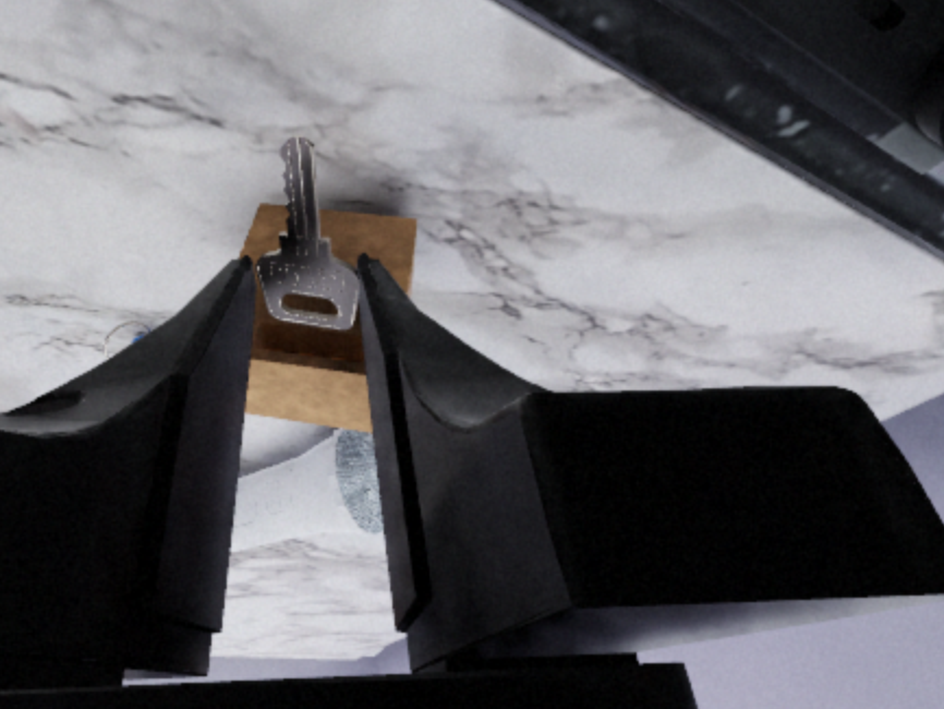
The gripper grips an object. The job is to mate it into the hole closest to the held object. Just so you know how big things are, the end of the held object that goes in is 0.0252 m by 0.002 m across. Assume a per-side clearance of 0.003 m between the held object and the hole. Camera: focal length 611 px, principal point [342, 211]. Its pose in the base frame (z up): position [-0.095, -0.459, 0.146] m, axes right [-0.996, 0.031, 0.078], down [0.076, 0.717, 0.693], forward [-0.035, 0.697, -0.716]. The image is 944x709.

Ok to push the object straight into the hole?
Not yet. Tilt the object's tail end 12 degrees nearer to the camera, pivoting on its leading end. Turn it 5 degrees anticlockwise, as seen from its tail end. Then push it straight in.
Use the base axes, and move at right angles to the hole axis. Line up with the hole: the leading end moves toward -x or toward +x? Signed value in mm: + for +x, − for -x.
0.1
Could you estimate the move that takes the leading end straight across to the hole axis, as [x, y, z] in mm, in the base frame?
[0.1, 0.0, 0.5]
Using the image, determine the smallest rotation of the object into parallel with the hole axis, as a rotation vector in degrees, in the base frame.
[-12, 0, 1]
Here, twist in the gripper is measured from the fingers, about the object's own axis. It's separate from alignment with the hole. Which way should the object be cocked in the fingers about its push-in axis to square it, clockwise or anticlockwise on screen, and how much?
anticlockwise, 17°
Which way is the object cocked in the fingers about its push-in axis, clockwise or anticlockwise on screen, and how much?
clockwise, 17°
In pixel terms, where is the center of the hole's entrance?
[313, 342]
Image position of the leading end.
[311, 323]
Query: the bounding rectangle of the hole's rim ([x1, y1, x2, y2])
[251, 322, 375, 364]
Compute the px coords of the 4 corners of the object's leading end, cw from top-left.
[274, 314], [352, 327], [350, 332], [271, 319]
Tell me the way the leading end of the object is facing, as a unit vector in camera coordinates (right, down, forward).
[0.04, 0.85, 0.53]
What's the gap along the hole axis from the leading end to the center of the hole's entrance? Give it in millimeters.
7.8 mm
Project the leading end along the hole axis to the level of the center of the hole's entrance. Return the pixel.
[313, 341]
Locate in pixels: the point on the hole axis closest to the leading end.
[311, 325]
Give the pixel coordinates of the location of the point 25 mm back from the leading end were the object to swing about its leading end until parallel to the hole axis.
[304, 257]
